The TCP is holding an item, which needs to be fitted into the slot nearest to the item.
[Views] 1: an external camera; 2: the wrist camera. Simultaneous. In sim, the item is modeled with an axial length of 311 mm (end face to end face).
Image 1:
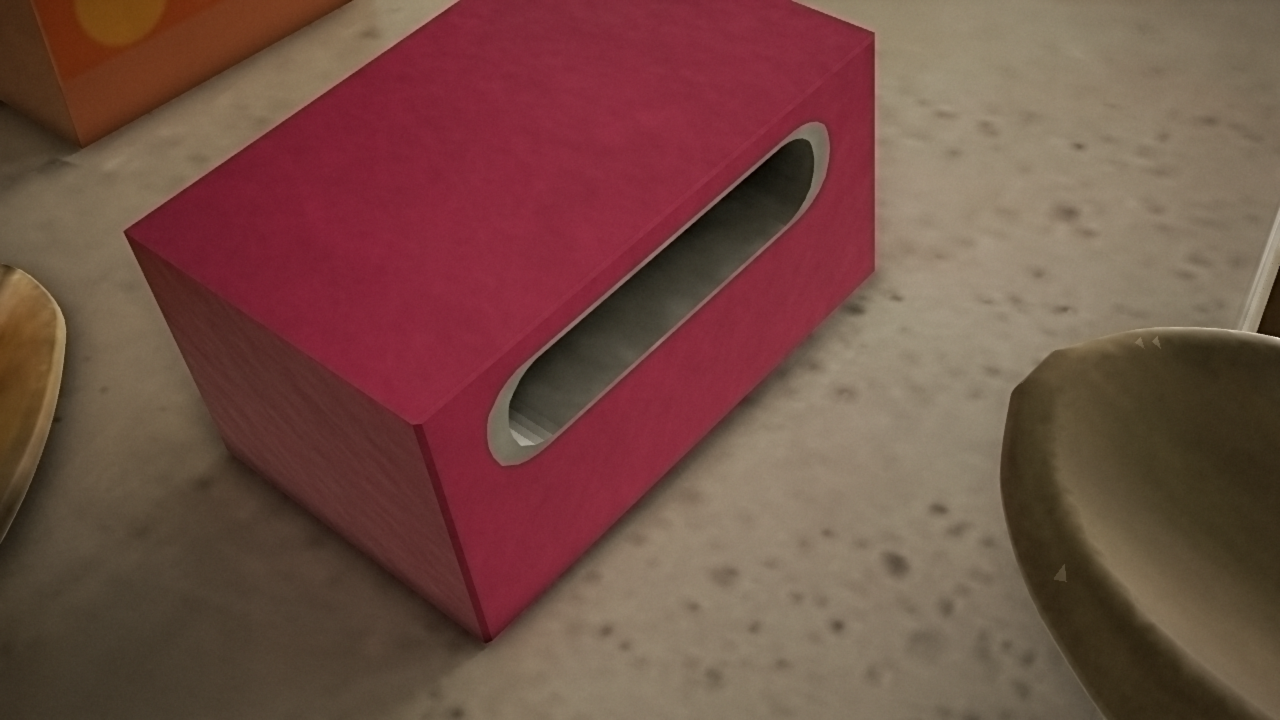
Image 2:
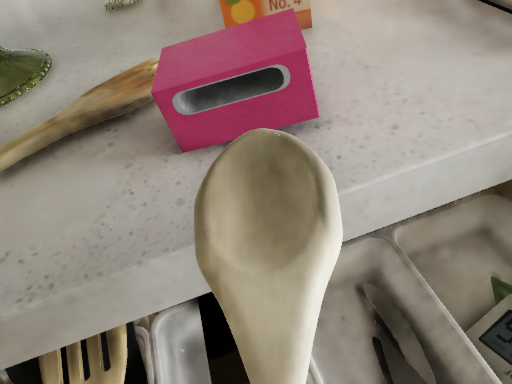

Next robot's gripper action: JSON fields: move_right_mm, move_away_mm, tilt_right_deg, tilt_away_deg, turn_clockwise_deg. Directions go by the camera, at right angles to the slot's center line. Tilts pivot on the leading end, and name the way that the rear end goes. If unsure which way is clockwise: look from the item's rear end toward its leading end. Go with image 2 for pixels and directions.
{"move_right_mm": -10.7, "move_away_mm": 3.1, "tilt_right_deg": 0, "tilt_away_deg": -11, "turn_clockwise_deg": 0}
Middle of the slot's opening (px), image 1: (672, 285)
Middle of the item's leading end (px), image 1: (1027, 376)
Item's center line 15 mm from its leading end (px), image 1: (1145, 459)
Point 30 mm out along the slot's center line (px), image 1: (881, 396)
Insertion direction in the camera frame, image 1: [-0.74, -0.43, 0.51]
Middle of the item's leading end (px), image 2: (256, 132)
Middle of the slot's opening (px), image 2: (230, 90)
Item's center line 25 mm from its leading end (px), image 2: (261, 179)
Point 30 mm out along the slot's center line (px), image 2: (231, 124)
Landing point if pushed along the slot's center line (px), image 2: (251, 84)
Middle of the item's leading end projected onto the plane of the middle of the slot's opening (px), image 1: (731, 230)
